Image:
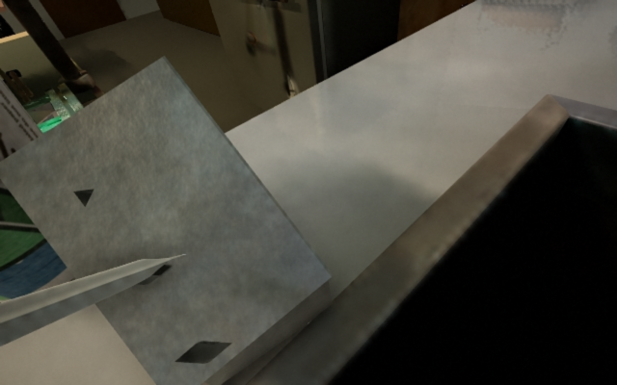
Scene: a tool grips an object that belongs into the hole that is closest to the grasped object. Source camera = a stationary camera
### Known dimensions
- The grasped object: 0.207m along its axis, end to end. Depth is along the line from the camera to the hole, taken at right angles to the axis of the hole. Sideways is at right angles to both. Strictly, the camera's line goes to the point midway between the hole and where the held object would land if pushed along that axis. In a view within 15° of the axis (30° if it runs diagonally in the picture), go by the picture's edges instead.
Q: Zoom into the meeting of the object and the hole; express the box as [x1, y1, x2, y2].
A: [0, 105, 280, 385]
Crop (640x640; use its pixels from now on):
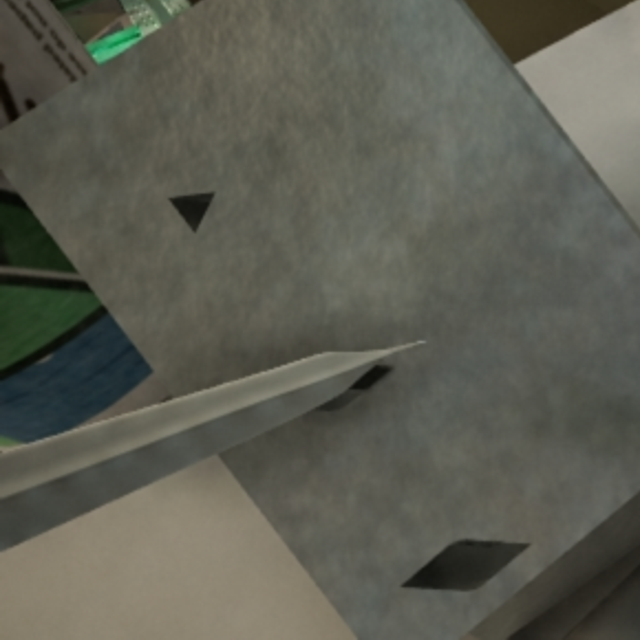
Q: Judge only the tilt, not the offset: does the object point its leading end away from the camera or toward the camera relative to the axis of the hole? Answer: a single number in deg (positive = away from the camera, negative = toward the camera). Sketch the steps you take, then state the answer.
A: If it were straight, the object would be seen about 24° from end-on
It's seen about 24° from end-on
Its back end leans 24 - 24 = 0°
=> 0
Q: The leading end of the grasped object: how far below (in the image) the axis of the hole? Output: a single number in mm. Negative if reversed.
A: -1.2
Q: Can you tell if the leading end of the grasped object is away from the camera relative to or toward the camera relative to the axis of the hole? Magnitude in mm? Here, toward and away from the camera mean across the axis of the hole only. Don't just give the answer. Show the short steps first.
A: Leading end at [364, 360], hole at [328, 385]
Gap along the axis ≈ 5.8 mm
Pushed straight in, it lands at [386, 351]
Its miss has a component of 66.1 px toward the camera
Scale that way ≈ 9.35 px/mm
Offset = 66.1 / 9.35 = 7.1 mm
=> toward, 7.1 mm
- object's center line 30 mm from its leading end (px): [136, 444]
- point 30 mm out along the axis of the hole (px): [108, 477]
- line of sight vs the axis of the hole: 27°
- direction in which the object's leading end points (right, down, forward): [-0.07, 0.08, 0.99]
